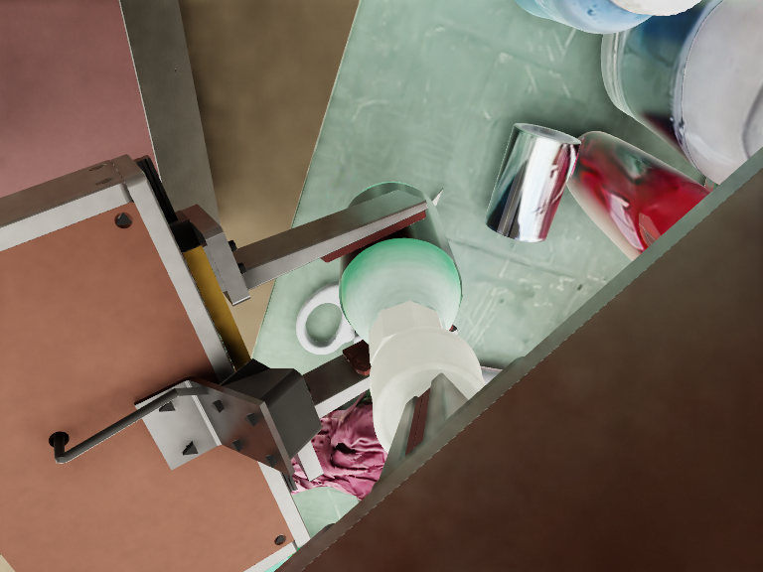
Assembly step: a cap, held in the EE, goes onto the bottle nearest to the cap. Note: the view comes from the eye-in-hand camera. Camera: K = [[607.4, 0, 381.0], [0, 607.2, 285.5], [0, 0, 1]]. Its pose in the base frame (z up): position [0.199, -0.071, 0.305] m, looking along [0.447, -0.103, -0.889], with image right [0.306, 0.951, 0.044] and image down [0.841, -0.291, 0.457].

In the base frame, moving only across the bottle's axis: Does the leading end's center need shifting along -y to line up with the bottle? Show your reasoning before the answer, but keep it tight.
Move right ≈ -3.1 mm, along [0.15, 0.99, 0.00]
Move farther from the camera ≈ 5.7 mm, along [0.99, -0.15, 0.00]
y: -3.1 × 0.99 + 5.7 × -0.15 = -3.9 mm
Answer: Yes
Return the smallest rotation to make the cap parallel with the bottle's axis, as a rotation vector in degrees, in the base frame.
[3, 13, 0]
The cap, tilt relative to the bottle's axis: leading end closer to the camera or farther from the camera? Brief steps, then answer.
Leading end at (424,377)
10 mm back along its center line: (427,391)
If it were straight, that would be at (428,399)
The difference has a component of 7.0 px closer to the camera
At about 3.0 px/mm, that's 7.0 / 3.0 = 2.3 mm
Its rear end leans asin(2.3 / 10) = 13° that way, so its leading end points farther from the camera
Answer: Farther
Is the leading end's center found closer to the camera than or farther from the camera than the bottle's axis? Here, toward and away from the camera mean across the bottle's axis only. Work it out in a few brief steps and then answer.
Leading end at (424,377), bottle at (411,363)
Gap along the axis ≈ 15.7 mm
Pushed straight on, it lands at (419,346)
Its miss has a component of 15.4 px closer to the camera
Scale that way ≈ 2.71 px/mm
Offset = 15.4 / 2.71 = 5.7 mm
Answer: Closer
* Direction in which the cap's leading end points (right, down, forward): [-0.02, -0.24, 0.97]
